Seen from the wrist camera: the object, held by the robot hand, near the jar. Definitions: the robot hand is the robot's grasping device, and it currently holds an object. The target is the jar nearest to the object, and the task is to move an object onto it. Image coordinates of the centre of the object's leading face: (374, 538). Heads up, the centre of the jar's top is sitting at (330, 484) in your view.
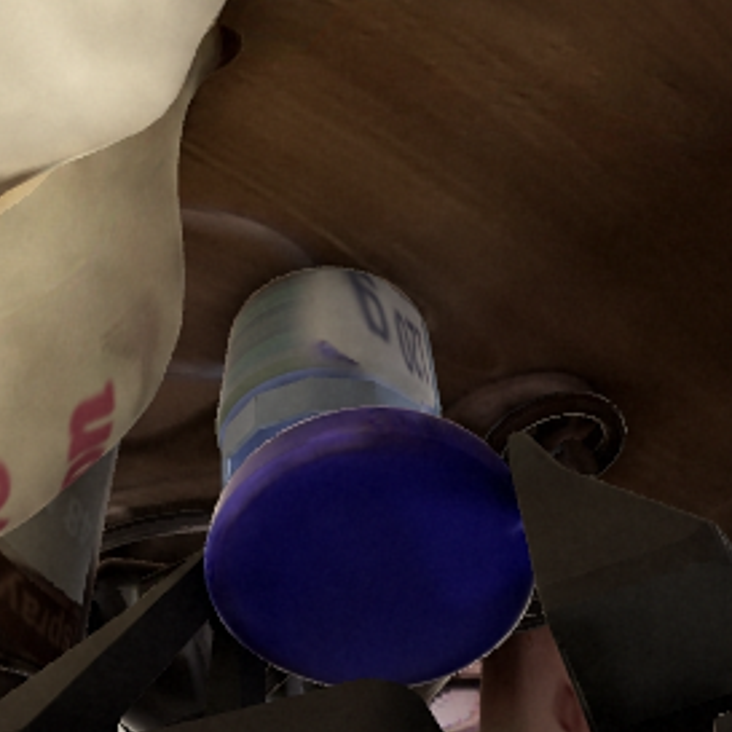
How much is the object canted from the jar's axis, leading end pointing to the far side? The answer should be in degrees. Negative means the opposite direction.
19
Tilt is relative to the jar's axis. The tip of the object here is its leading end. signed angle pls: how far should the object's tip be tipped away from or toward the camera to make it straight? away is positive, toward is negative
-19°
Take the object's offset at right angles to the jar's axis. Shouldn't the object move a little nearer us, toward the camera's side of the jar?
No
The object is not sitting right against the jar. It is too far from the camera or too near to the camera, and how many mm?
Too near to the camera, by 29 mm.
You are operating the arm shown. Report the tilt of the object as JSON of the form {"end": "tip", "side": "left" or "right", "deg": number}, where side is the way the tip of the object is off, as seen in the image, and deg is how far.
{"end": "tip", "side": "right", "deg": 3}
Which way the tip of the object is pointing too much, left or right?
It points too much to the right.
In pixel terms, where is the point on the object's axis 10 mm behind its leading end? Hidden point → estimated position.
(373, 573)
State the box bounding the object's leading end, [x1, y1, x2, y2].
[221, 402, 528, 647]
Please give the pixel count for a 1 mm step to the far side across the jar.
2.5
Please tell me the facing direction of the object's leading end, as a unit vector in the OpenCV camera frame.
[0.05, -0.57, 0.82]
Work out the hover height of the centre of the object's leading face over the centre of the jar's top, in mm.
35 mm
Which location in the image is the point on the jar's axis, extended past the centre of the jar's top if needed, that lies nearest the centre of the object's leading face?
(330, 613)
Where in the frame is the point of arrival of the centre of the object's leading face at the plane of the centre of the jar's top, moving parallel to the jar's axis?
(368, 401)
